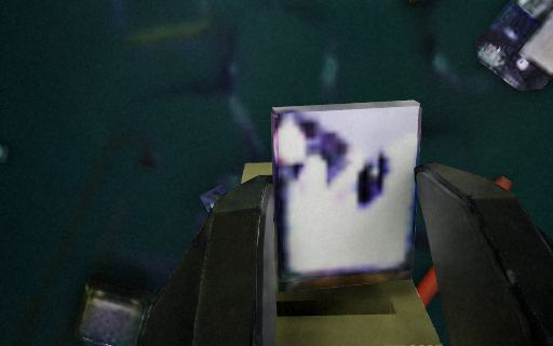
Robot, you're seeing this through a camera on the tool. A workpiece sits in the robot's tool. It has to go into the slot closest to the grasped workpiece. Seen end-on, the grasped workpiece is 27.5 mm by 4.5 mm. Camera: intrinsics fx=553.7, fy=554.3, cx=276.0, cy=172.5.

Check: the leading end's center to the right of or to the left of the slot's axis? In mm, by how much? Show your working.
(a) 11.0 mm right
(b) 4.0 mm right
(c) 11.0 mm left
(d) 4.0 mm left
Leading end at [343, 281], slot at [324, 307]
Gap along the axis ≈ 6.5 mm
Pushed straight in, it lands at [343, 310]
Its miss has a component of 19.5 px right
Scale that way ≈ 4.85 px/mm
Offset = 19.5 / 4.85 = 4.0 mm
=> b
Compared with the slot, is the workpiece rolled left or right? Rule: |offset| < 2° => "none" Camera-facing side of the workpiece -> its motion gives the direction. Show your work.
Across its leading end, its midline runs from [277, 288] to [408, 275]
Matched to the slot, that would run from [276, 283] to [411, 280]
So it's rolled about 9° right
=> Right
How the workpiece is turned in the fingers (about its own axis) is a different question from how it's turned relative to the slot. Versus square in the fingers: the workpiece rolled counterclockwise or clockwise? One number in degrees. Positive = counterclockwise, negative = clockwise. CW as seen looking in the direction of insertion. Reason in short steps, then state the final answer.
Across its leading end, its midline runs from [277, 288] to [408, 275]
Square in the fingers, that would run from [276, 282] to [411, 281]
So it's rolled about 9° counterclockwise
=> 9
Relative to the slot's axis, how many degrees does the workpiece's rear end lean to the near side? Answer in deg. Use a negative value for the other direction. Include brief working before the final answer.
Leading end at [343, 281]
30 mm back along its center line: [345, 137]
If it were straight, that would be at [345, 138]
The difference has a component of 0.3 px to the far side
At about 1.34 px/mm, that's 0.3 / 1.34 = 0.2 mm
Its rear end leans asin(0.2 / 30) = 0° that way
=> 0
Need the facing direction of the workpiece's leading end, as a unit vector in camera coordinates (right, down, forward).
[0.02, 0.95, 0.30]
